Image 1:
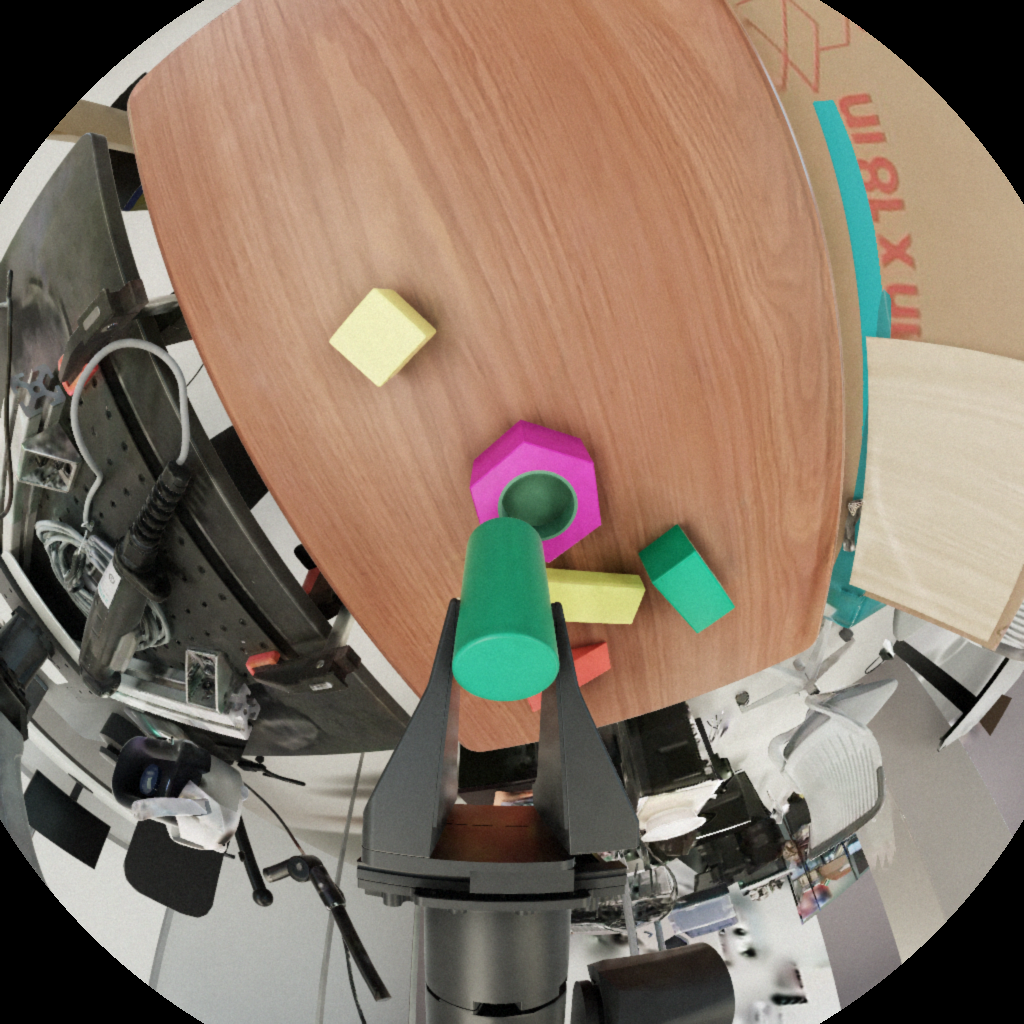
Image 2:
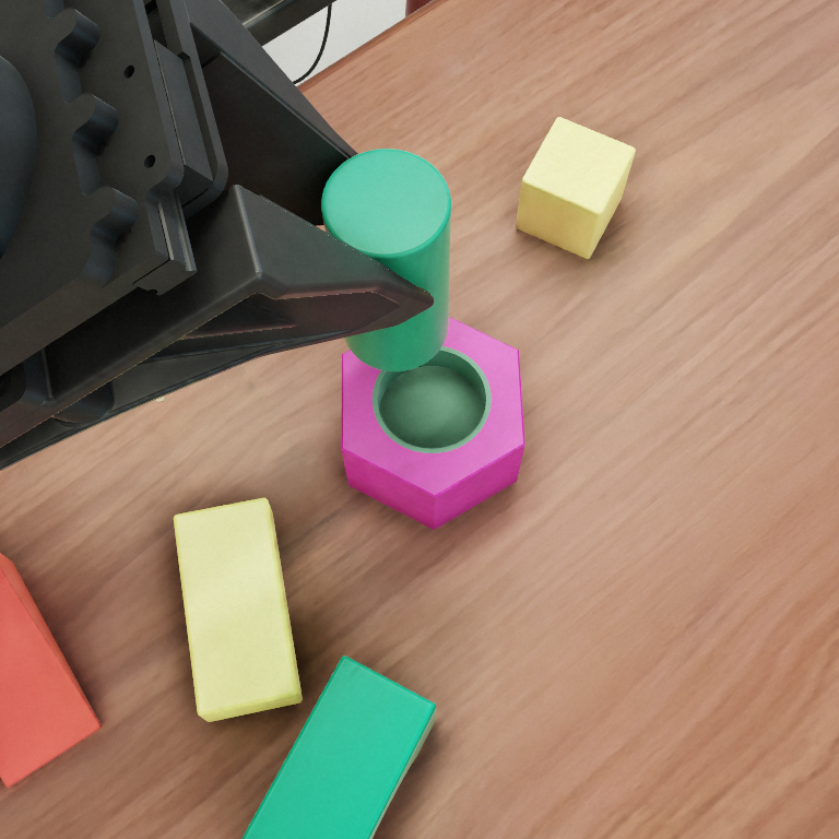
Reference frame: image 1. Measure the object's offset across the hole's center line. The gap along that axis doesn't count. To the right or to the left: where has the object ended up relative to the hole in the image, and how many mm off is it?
To the left, 15.2 mm

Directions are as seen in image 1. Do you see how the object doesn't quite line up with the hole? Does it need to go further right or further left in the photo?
It needs to go further right.

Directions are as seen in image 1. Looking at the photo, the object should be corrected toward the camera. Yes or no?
Yes

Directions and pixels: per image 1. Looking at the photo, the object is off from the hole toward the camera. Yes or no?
No
